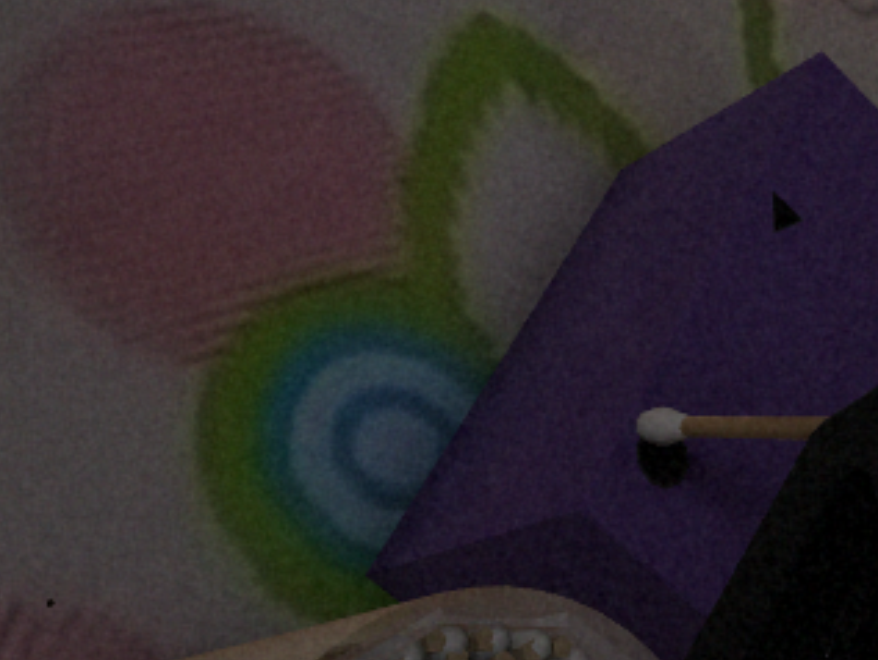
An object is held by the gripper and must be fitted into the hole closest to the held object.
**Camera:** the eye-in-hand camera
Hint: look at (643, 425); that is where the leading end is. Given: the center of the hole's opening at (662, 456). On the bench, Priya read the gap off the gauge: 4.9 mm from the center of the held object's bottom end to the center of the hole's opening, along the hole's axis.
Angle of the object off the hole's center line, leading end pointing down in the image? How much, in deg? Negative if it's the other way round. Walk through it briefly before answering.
Leading end at (643, 425)
30 mm back along its center line: (800, 428)
If it were straight, that would be at (821, 361)
The difference has a component of 56.9 px down in the image
At about 10.51 px/mm, that's 56.9 / 10.51 = 5.4 mm
Its tail end leans asin(5.4 / 30) = 10° that way, so its leading end points up in the image
Final answer: -10

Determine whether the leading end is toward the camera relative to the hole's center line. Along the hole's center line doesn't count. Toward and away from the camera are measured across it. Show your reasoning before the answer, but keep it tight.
Leading end at (643, 425), hole at (662, 456)
Gap along the axis ≈ 4.9 mm
Pushed straight in, it lands at (618, 435)
Its miss has a component of 35.9 px toward the camera
Scale that way ≈ 6.85 px/mm
Offset = 35.9 / 6.85 = 5.2 mm
Final answer: Yes

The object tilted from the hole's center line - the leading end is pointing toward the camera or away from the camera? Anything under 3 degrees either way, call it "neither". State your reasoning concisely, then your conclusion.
Leading end at (643, 425)
30 mm back along its center line: (800, 428)
If it were straight, that would be at (821, 361)
The difference has a component of 34.9 px toward the camera
At about 7.31 px/mm, that's 34.9 / 7.31 = 4.8 mm
Its tail end leans asin(4.8 / 30) = 9° that way, so its leading end points away from the camera
Final answer: Away
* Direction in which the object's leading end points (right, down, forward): [-0.56, 0.16, 0.81]
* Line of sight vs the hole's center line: 38 degrees
